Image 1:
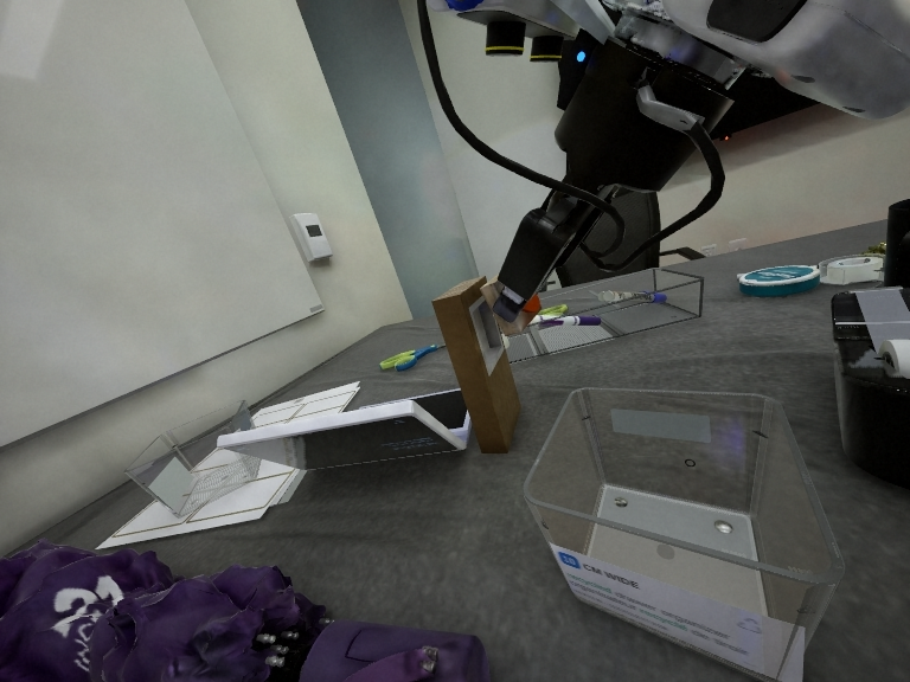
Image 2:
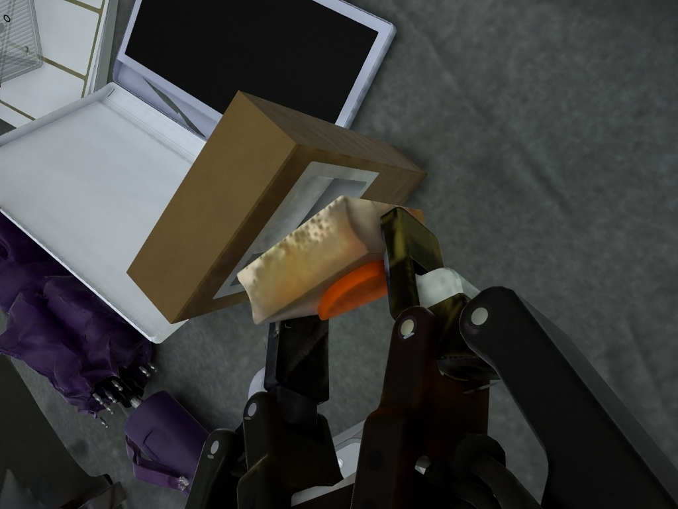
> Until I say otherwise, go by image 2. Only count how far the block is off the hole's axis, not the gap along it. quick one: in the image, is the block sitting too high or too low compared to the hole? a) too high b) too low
a
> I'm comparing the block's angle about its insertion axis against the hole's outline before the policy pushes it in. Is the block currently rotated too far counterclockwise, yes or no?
Yes.
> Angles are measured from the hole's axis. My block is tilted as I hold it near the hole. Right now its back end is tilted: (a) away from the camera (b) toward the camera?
b
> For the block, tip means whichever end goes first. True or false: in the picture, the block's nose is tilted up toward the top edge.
True
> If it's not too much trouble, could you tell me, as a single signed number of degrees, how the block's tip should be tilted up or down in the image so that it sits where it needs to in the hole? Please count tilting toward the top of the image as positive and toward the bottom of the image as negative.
-21°
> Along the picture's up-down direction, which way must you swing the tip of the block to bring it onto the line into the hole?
Downward
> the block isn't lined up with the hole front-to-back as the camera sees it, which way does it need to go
back, away from the camera
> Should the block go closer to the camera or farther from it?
Farther
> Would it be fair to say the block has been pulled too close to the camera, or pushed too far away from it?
pulled
